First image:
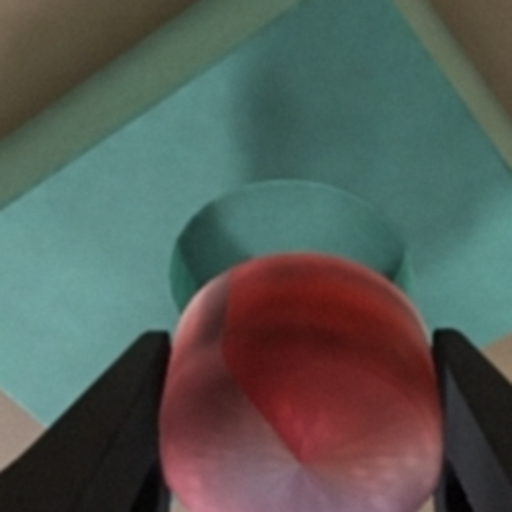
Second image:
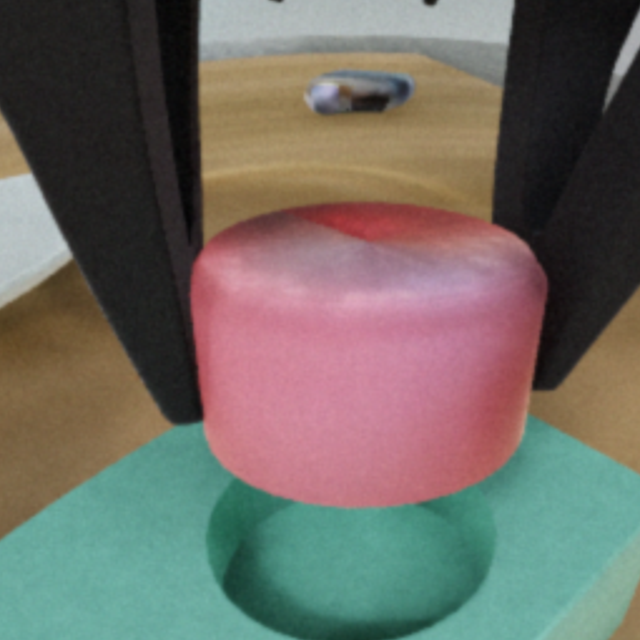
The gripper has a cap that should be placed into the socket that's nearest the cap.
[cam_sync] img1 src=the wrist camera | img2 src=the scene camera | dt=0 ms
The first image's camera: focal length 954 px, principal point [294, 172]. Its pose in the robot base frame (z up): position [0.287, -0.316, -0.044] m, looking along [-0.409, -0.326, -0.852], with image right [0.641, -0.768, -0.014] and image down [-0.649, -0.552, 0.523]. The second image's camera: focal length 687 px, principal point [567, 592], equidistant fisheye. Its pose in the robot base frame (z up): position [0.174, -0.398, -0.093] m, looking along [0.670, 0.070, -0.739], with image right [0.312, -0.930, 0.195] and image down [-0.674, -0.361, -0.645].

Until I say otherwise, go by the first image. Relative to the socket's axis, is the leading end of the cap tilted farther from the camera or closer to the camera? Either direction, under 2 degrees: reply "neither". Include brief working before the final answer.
Leading end at [302, 362]
10 mm back along its center line: [302, 418]
If it were straight, that would be at [301, 423]
The difference has a component of 4.1 px closer to the camera
At about 6.22 px/mm, that's 4.1 / 6.22 = 0.7 mm
Its back end leans asin(0.7 / 10) = 4° that way, so its leading end points farther from the camera
=> Farther
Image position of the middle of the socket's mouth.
[291, 283]
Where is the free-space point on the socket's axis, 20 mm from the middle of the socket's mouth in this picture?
[288, 386]
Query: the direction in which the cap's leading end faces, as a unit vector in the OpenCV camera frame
[0.00, -0.47, 0.88]
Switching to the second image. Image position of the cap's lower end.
[363, 405]
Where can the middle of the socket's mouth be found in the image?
[350, 524]
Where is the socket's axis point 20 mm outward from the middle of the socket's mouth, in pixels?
[347, 374]
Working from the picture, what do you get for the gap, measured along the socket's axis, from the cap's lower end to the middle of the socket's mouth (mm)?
16.0 mm
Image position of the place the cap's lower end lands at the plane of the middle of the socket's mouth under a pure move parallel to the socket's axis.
[364, 521]
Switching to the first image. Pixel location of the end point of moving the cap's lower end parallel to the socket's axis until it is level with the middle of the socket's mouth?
[303, 282]
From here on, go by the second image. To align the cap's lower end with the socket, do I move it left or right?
Left
